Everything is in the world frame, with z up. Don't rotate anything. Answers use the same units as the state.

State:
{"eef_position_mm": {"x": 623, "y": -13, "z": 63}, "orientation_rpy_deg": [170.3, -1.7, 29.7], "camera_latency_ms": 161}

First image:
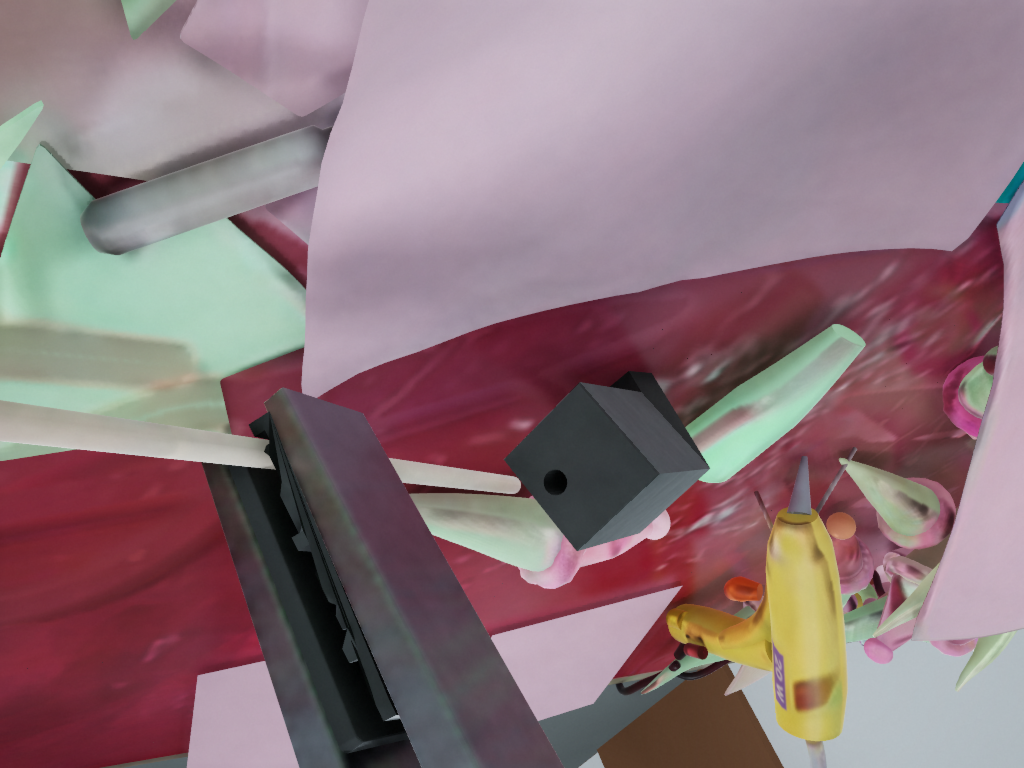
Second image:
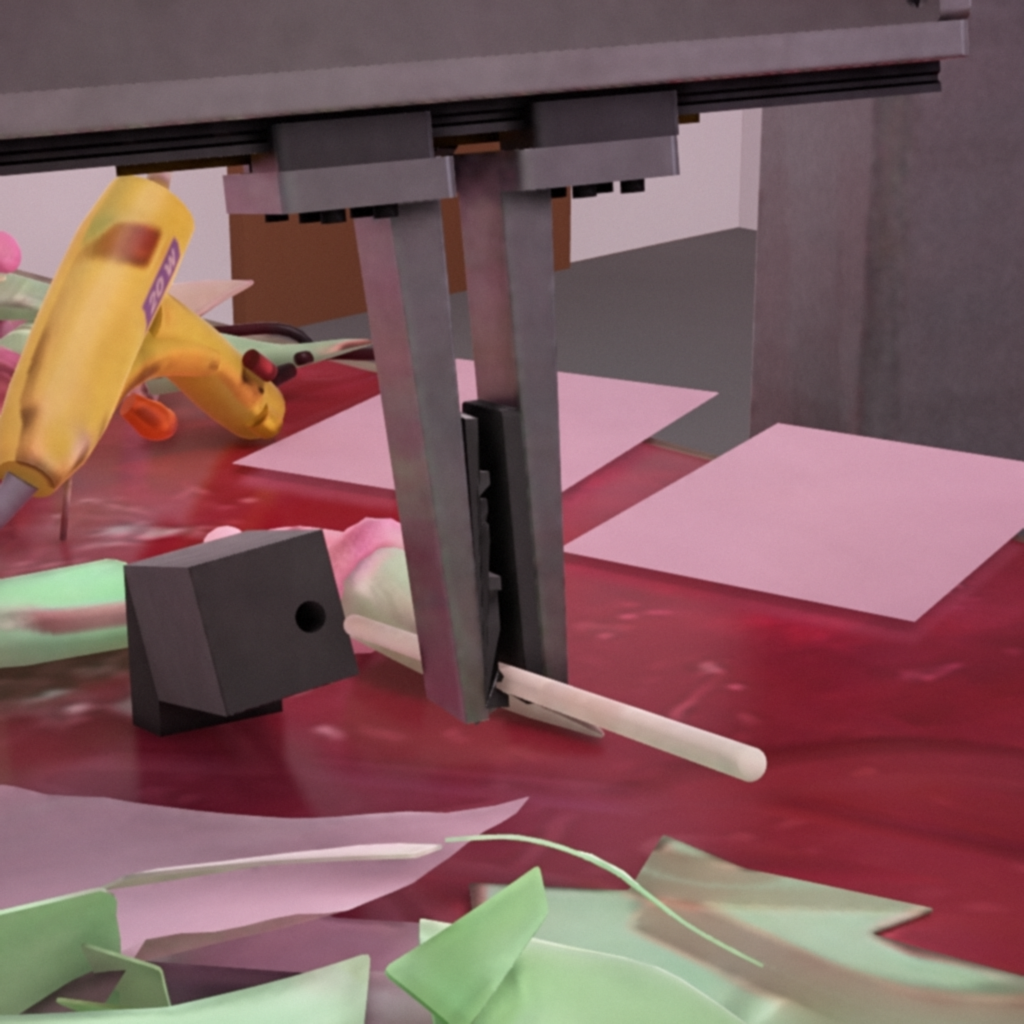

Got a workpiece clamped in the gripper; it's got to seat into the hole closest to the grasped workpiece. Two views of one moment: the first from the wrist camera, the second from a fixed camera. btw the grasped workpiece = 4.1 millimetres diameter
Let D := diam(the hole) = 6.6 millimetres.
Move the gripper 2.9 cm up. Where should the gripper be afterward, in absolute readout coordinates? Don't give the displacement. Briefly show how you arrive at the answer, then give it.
Now at {"x": 623, "y": -13, "z": 63}
Move by {"x": 0, "y": 0, "z": 29}
x: 623 + 0 = 623
y: -13 + 0 = -13
z: 63 + 29 = 92
So: {"x": 623, "y": -13, "z": 92}

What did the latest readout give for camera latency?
161 ms
